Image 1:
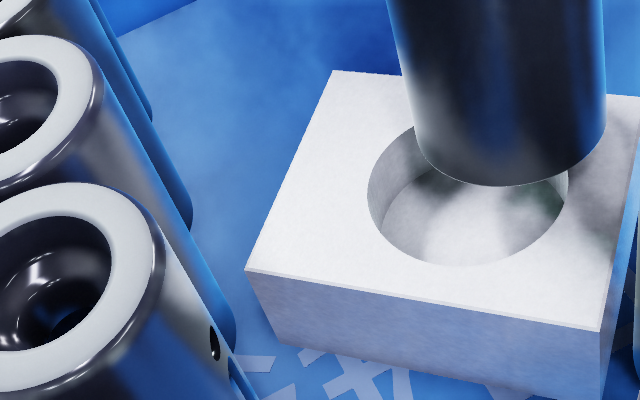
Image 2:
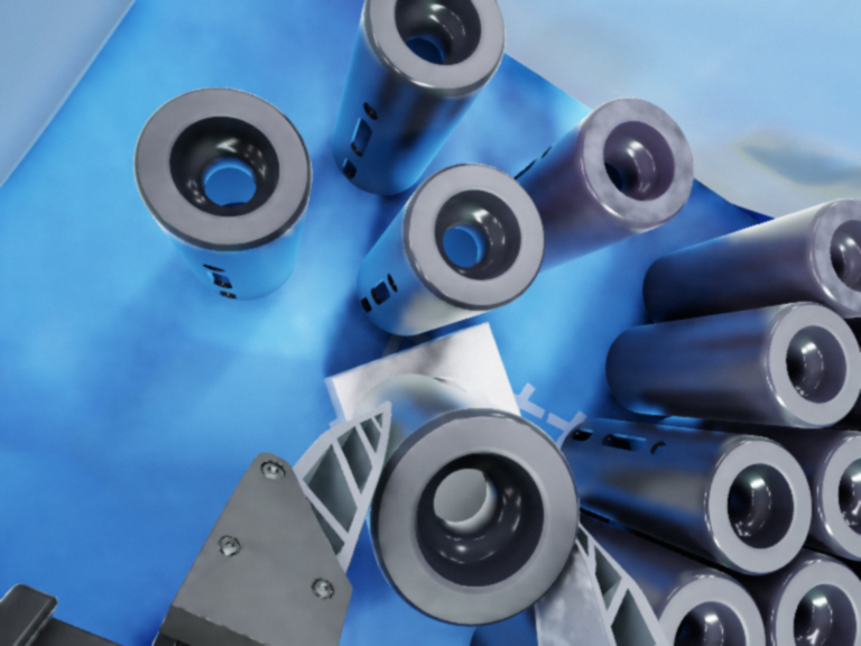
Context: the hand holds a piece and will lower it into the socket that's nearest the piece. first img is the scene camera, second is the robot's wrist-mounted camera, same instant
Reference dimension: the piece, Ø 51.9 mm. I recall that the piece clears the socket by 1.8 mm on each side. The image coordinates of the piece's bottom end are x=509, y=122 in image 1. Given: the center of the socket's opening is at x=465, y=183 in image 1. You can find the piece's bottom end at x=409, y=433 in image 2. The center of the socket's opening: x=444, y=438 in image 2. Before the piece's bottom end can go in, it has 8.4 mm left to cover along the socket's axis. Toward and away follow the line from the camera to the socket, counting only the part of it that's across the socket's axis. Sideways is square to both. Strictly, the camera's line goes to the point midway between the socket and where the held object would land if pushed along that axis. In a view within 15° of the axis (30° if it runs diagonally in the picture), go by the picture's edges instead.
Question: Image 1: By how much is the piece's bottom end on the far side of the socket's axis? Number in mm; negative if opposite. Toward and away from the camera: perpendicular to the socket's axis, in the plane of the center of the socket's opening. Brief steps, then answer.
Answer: Image 1: leading end at x=509, y=122, socket at x=465, y=183
Image 2: leading end at x=409, y=433, socket at x=444, y=438
Let g be the gap along the axis, d the offset away from image 1's camera, and s the offset to the right in image 1
s ≈ 14.3 mm
In image 1 it looks 14.5 mm out along the axis: 0.63 g + 0.77 d - 0.03 s = 14.5
In image 2 it looks -15.2 mm out along the axis: 0.31 g - 0.5 d - 0.81 s = -15.2
Solving: g = 8.5 mm, d = 12.5 mm
So: 12.5

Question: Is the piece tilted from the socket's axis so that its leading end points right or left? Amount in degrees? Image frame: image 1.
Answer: 1 degree right

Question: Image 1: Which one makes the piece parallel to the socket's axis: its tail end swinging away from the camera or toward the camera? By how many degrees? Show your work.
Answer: Leading end at x=509, y=122
30 mm back along its center line: x=497, y=34
If it were straight, that would be at x=501, y=43
The difference has a component of 9.7 px away from the camera
At about 2.69 px/mm, that's 9.7 / 2.69 = 3.6 mm
Its tail end leans asin(3.6 / 30) = 7° that way, so its leading end points toward the camera
So: 7 degrees toward

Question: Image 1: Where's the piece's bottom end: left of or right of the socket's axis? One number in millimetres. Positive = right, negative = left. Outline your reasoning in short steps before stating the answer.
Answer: Leading end at x=509, y=122, socket at x=465, y=183
Gap along the axis ≈ 8.4 mm
Pushed straight in, it lands at x=512, y=142
Its miss has a component of 51.9 px right
Scale that way ≈ 3.62 px/mm
Offset = 51.9 / 3.62 = 14.3 mm
So: 14.3
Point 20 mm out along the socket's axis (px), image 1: x=457, y=136
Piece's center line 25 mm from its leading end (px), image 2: x=419, y=445
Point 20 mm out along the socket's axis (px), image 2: x=458, y=442
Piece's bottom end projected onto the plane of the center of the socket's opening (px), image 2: x=404, y=432

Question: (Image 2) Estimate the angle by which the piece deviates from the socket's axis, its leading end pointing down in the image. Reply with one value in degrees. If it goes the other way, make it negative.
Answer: -6

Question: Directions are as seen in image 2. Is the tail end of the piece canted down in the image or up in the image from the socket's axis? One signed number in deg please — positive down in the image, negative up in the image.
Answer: 6
